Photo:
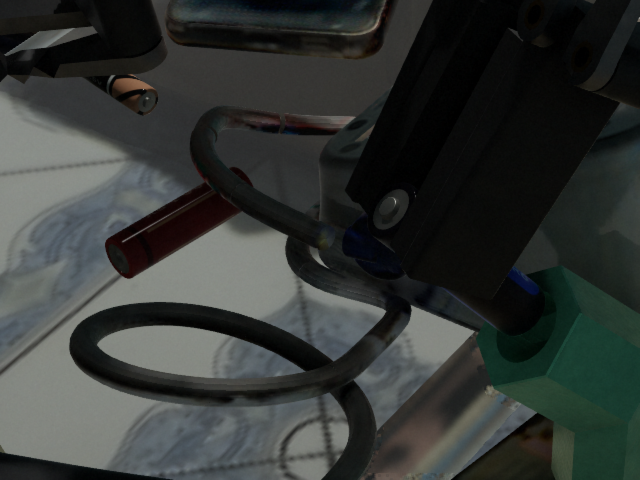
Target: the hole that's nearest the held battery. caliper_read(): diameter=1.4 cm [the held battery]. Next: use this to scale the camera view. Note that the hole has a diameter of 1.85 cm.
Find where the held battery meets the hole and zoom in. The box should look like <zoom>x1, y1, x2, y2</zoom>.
<zoom>460, 240, 630, 410</zoom>
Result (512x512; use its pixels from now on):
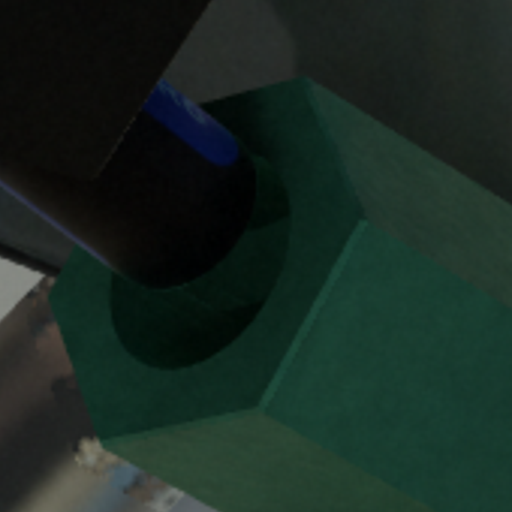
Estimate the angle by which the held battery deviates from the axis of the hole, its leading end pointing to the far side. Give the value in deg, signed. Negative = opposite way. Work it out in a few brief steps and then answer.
Leading end at (188, 213)
10 mm back along its center line: (111, 154)
If it were straight, that would be at (101, 162)
The difference has a component of 4.0 px to the near side
At about 8.31 px/mm, that's 4.0 / 8.31 = 0.5 mm
Its back end leans asin(0.5 / 10) = 3° that way, so its leading end points to the far side
Answer: 3
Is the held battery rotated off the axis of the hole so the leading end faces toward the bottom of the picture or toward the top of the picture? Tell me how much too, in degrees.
down, 5°
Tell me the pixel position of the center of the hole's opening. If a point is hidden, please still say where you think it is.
(199, 258)
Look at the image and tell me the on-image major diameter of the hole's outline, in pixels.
239 px
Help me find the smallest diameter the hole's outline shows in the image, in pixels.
156 px
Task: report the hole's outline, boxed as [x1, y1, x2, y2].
[109, 150, 290, 369]
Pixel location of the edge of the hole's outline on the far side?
(132, 219)
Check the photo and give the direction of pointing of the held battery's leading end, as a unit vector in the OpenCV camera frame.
[0.65, 0.48, 0.59]
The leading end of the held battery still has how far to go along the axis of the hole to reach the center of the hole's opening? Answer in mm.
2.5 mm
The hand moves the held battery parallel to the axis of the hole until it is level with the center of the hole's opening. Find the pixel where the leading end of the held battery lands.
(209, 226)
